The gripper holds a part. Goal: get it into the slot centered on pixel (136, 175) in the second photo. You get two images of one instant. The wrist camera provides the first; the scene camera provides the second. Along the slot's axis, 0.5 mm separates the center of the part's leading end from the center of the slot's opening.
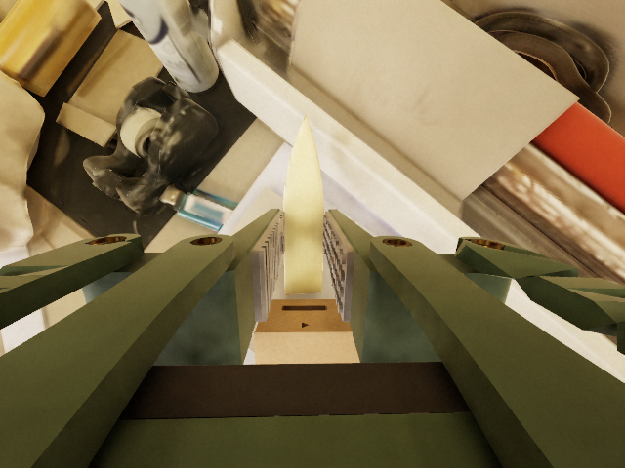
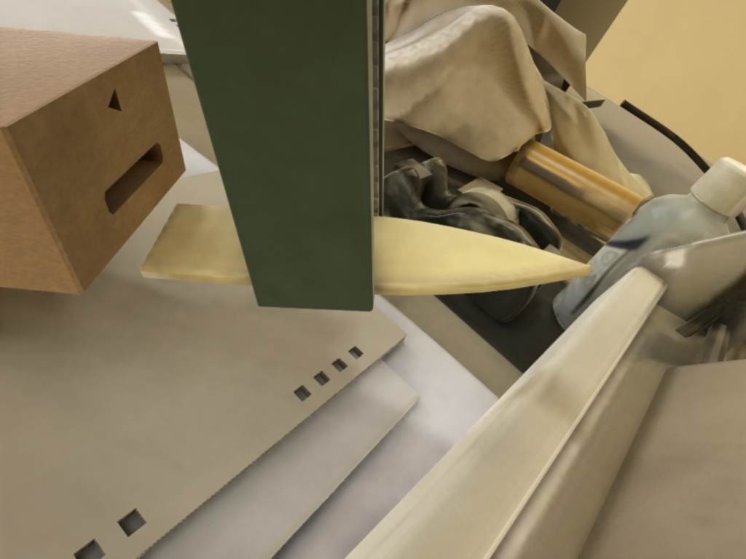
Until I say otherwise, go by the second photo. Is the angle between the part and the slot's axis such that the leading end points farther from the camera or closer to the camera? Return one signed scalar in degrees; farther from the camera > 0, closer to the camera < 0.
+1.0
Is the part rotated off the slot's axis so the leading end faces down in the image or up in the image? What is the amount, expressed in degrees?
Down, 1.3 degrees
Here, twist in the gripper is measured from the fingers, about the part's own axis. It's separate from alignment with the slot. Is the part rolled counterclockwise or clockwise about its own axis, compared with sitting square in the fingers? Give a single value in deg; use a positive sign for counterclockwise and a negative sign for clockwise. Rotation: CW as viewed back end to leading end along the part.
+8.7
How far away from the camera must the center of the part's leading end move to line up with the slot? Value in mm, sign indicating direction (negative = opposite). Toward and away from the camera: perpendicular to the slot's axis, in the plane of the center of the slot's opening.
-9.8
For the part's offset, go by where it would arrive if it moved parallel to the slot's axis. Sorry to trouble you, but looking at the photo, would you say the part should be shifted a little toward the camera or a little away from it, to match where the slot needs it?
toward
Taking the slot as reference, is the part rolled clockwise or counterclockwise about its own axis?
Counterclockwise
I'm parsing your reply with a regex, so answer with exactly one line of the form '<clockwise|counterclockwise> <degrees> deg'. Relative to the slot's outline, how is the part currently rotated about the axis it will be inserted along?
counterclockwise 9.1 deg
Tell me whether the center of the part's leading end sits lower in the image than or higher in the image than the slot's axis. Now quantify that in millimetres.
Lower, 13.1 mm
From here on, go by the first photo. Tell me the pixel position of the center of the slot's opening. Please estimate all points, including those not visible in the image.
[304, 308]
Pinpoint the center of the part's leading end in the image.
[303, 293]
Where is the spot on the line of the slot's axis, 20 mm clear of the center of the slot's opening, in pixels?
[304, 272]
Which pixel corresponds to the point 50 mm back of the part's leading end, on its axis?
[303, 210]
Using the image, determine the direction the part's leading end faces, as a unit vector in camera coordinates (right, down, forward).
[-0.01, 0.98, 0.22]
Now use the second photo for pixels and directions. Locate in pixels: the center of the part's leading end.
[159, 238]
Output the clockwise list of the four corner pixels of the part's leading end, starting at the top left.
[174, 200], [179, 212], [142, 279], [136, 268]
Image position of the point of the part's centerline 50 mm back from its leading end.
[373, 253]
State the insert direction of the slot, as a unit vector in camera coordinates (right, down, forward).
[-1.00, -0.09, 0.01]
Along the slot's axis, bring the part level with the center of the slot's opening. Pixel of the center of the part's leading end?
[157, 237]
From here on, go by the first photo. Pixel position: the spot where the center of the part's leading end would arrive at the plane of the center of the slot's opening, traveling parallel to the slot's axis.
[303, 294]
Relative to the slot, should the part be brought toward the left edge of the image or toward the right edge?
It should be brought toward the right edge.
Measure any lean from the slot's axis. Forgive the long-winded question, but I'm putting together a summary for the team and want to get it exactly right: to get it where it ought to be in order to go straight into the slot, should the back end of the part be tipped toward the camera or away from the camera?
Away
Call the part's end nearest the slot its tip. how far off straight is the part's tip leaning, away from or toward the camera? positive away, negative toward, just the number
+1.7°
